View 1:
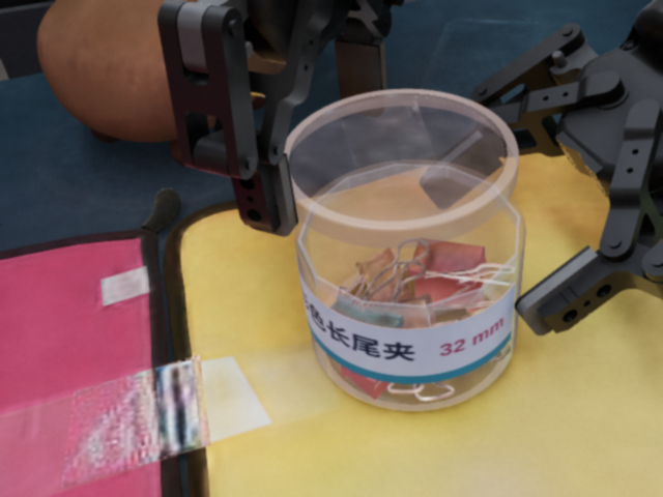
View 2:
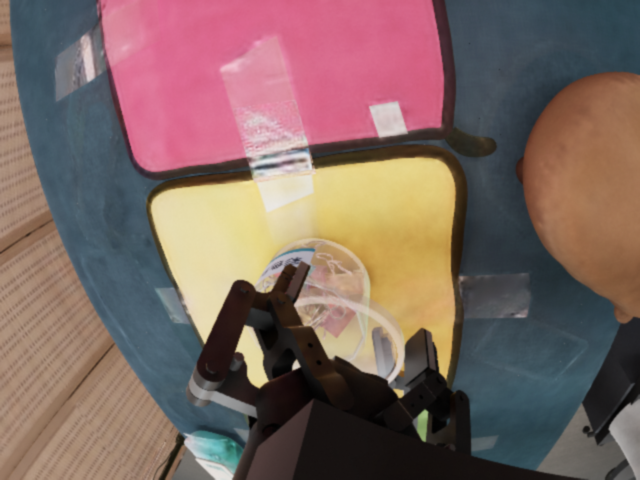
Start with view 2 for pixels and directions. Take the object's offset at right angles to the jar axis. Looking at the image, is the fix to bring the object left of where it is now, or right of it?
The fix is to bring it left.

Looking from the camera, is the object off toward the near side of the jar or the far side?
Near side
